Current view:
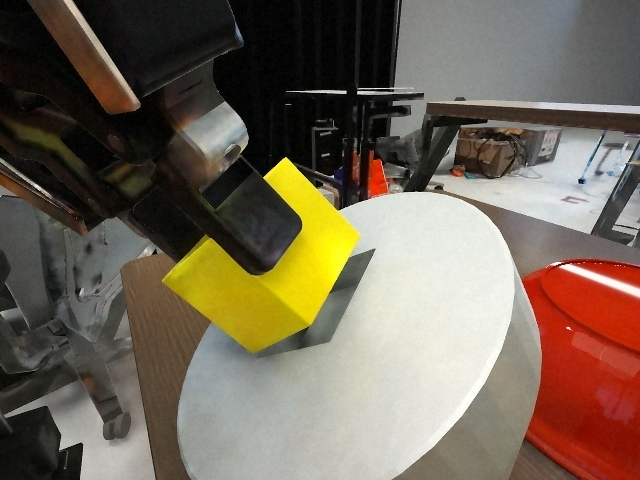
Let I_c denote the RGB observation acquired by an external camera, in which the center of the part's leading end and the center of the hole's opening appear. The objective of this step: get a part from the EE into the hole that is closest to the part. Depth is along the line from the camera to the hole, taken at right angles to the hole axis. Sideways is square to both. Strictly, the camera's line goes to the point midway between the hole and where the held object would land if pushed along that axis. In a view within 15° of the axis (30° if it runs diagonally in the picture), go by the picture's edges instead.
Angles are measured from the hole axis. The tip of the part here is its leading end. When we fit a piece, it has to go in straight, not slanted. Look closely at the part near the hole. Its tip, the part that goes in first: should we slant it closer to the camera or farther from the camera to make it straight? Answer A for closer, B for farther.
B

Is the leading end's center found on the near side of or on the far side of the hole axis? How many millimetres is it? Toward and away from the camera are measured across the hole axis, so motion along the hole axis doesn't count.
1.6 mm to the near side

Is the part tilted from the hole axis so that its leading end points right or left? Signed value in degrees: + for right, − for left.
6

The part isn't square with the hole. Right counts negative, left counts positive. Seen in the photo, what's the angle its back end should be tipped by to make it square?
-6°

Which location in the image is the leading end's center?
x=308, y=292

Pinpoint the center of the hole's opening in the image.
x=318, y=301

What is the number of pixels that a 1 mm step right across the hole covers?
2.8

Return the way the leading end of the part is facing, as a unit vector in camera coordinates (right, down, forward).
[0.67, 0.68, 0.29]

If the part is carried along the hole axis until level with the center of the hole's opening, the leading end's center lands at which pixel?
x=318, y=304
